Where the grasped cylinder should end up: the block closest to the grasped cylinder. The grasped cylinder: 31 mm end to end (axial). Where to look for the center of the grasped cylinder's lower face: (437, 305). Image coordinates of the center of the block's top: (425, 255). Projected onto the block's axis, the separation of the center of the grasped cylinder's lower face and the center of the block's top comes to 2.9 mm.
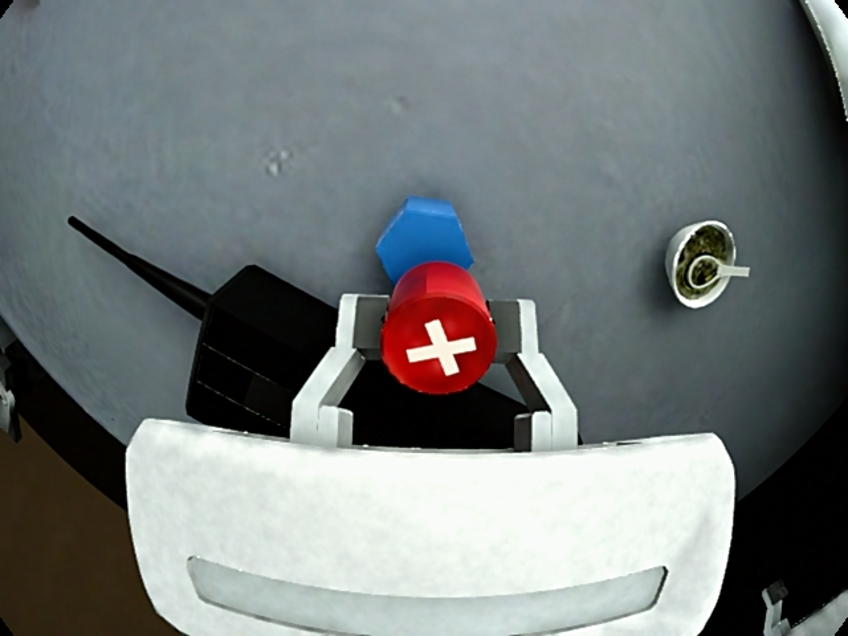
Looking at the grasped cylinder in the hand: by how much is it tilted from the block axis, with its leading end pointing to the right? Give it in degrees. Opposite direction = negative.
1

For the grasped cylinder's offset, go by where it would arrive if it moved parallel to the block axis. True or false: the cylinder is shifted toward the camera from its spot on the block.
False

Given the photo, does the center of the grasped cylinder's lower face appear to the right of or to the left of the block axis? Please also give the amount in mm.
right, 2.8 mm

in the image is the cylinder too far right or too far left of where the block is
too far right

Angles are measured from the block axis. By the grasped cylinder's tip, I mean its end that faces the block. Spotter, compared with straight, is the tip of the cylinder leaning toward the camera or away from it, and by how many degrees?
Away from the camera, 4°

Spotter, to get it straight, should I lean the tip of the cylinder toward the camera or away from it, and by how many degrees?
Toward the camera, 4°

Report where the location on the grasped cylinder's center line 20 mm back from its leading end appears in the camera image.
(438, 330)

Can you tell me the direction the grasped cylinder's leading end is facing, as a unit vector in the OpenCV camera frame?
[0.02, -0.40, 0.91]

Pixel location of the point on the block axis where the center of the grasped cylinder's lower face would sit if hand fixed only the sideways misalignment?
(425, 258)

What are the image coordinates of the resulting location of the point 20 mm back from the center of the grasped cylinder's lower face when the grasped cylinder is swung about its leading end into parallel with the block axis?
(439, 335)

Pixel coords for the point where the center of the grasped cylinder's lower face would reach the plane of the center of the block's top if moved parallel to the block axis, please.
(436, 301)
